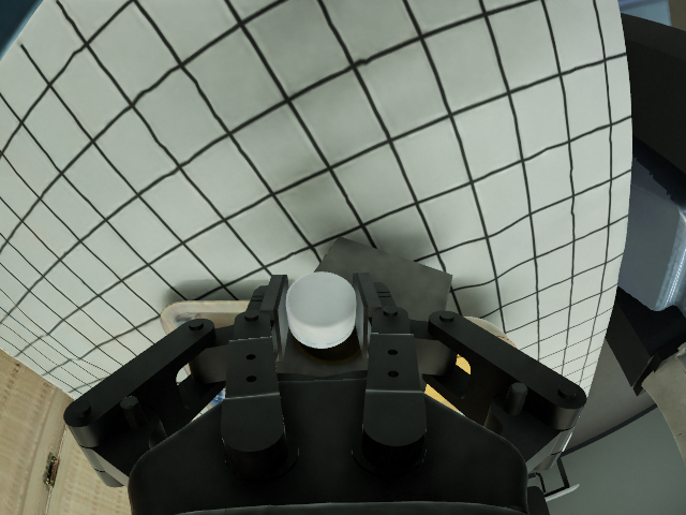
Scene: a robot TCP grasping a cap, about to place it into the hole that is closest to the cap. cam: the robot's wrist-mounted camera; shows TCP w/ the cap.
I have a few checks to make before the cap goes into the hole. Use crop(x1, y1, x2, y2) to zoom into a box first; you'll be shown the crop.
crop(240, 250, 390, 400)
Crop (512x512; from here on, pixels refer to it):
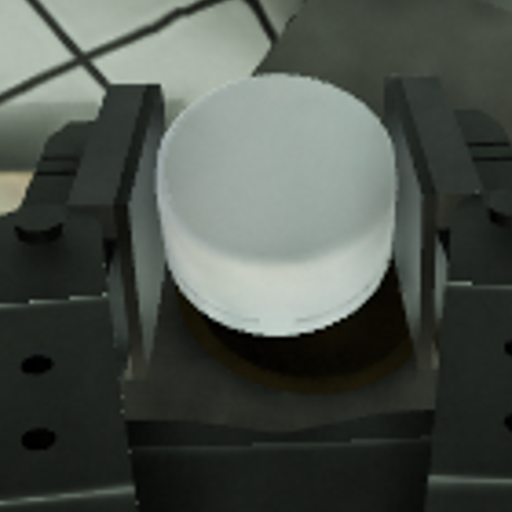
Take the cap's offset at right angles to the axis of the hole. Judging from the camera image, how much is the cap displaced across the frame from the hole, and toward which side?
5 mm toward the left
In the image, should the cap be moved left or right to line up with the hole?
Right
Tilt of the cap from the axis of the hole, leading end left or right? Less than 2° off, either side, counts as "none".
Right
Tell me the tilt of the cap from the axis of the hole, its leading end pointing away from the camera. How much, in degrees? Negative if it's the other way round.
7
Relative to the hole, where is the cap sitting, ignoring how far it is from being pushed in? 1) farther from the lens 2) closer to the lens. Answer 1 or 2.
2
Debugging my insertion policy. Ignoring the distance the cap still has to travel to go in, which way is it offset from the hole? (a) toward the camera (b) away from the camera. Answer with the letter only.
a
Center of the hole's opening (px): (307, 282)
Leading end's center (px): (278, 236)
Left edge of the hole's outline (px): (194, 266)
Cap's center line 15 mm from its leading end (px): (275, 170)
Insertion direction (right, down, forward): [-0.12, 0.76, 0.64]
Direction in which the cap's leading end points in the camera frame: [-0.03, 0.69, 0.73]
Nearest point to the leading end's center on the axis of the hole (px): (315, 225)
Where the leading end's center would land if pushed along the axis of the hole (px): (271, 293)
